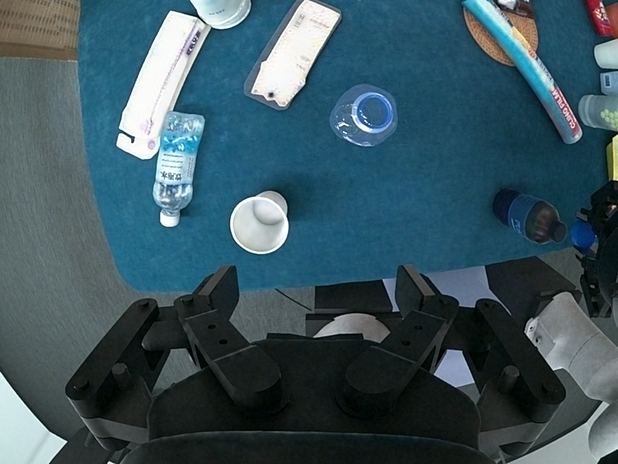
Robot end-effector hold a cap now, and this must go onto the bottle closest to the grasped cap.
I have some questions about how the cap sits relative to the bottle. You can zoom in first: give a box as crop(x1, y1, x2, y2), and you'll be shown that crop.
crop(518, 160, 618, 260)
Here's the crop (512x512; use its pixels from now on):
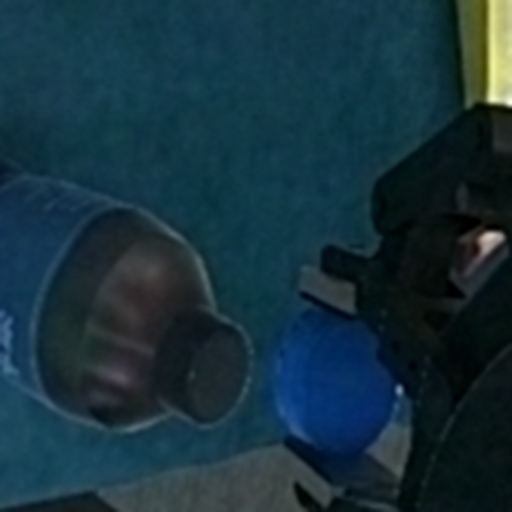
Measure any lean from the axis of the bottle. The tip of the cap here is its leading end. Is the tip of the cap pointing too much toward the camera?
No
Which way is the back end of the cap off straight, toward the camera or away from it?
Toward the camera, by 26°.
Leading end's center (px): (329, 372)
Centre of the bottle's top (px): (222, 378)
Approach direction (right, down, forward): [0.03, -0.35, 0.94]
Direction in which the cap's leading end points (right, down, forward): [0.45, -0.22, 0.86]
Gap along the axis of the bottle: 36 mm
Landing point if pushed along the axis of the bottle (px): (235, 322)
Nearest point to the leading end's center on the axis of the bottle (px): (313, 431)
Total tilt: 26°
